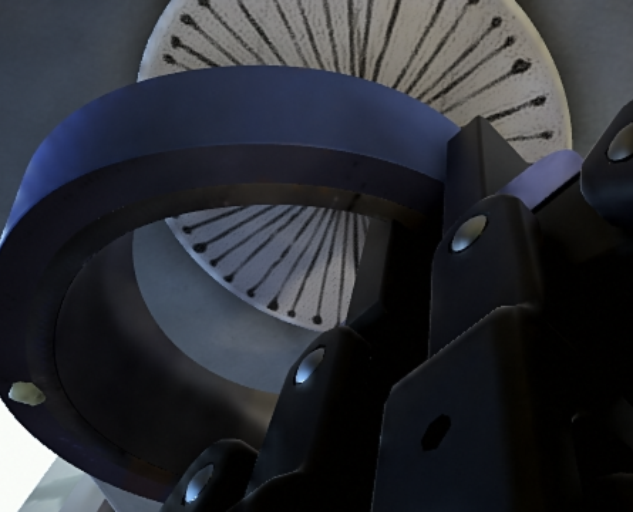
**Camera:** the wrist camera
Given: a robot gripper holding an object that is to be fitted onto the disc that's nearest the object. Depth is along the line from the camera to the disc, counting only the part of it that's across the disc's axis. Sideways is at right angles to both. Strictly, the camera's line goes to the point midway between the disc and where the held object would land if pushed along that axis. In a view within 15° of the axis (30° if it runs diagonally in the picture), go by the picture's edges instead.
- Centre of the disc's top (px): (353, 165)
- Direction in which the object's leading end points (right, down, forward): [-0.14, -0.64, 0.76]
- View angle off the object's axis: 42 deg
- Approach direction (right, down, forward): [0.03, -0.50, 0.87]
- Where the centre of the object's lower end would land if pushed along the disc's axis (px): (321, 209)
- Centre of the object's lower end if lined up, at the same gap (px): (325, 231)
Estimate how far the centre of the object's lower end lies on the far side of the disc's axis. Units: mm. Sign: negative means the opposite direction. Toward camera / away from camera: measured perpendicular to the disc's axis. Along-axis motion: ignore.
+14.4
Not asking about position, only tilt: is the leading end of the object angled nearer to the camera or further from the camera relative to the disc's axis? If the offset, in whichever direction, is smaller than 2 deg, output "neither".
Nearer
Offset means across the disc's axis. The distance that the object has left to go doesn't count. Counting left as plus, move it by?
-2.7 mm
